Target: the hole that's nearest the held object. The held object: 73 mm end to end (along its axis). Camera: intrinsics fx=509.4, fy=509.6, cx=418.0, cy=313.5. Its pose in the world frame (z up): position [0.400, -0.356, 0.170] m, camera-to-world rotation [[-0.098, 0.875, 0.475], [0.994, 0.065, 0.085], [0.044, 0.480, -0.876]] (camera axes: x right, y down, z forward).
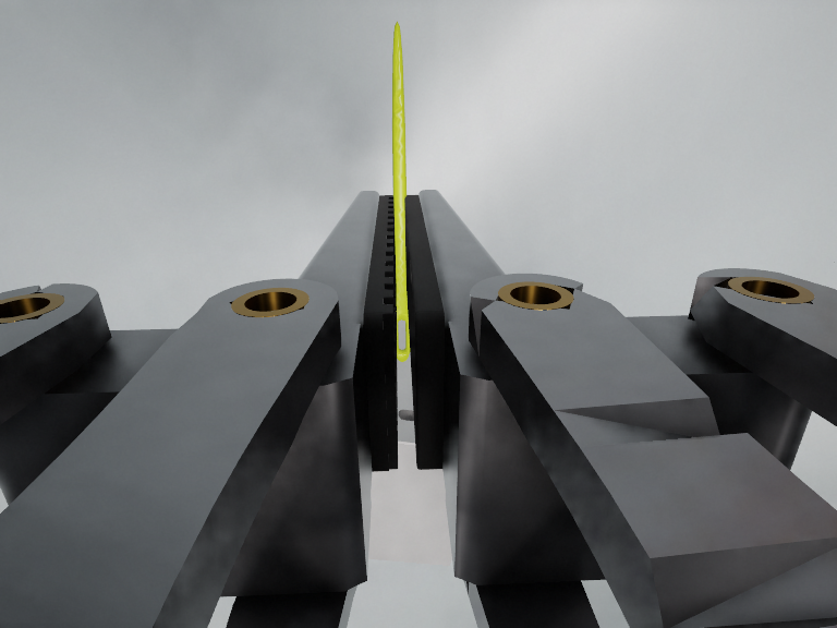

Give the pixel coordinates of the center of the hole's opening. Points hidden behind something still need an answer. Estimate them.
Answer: (409,415)

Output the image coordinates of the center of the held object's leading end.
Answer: (402,361)

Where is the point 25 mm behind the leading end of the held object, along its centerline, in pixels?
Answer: (400,267)

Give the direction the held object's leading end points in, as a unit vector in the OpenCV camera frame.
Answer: [0.00, 0.88, 0.47]

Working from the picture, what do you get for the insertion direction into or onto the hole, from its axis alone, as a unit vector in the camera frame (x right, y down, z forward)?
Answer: [-0.19, 0.86, 0.46]

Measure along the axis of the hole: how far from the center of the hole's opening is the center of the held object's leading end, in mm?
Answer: 19 mm

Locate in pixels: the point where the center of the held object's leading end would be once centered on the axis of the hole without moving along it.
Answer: (423,357)

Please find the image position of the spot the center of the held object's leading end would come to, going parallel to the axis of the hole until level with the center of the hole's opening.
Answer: (389,420)

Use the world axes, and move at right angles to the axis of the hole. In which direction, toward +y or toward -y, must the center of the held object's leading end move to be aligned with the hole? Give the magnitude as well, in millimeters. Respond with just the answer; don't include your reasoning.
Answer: +y, 5 mm

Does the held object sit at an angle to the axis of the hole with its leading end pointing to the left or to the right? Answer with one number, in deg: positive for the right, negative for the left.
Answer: +11

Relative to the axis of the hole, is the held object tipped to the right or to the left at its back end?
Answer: left

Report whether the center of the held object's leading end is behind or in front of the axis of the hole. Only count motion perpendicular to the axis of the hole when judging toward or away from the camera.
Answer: in front

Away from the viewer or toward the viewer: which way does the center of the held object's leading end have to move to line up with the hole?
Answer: away

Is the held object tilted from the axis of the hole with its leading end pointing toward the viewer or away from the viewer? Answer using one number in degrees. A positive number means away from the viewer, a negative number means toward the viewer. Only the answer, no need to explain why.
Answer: +1

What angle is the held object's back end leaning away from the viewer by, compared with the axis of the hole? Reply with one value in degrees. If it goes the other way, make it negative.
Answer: -1

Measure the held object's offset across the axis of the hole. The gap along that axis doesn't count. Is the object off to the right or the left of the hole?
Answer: It's off to the left.

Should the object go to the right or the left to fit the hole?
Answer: It should go to the right.

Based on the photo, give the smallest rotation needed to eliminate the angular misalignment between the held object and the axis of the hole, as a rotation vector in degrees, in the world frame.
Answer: [0, 0, -11]

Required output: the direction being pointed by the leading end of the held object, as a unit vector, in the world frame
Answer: [1.00, 0.10, 0.01]

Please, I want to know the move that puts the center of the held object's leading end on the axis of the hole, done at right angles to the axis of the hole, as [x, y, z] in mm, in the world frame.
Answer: [0.5, 5.3, -3.0]
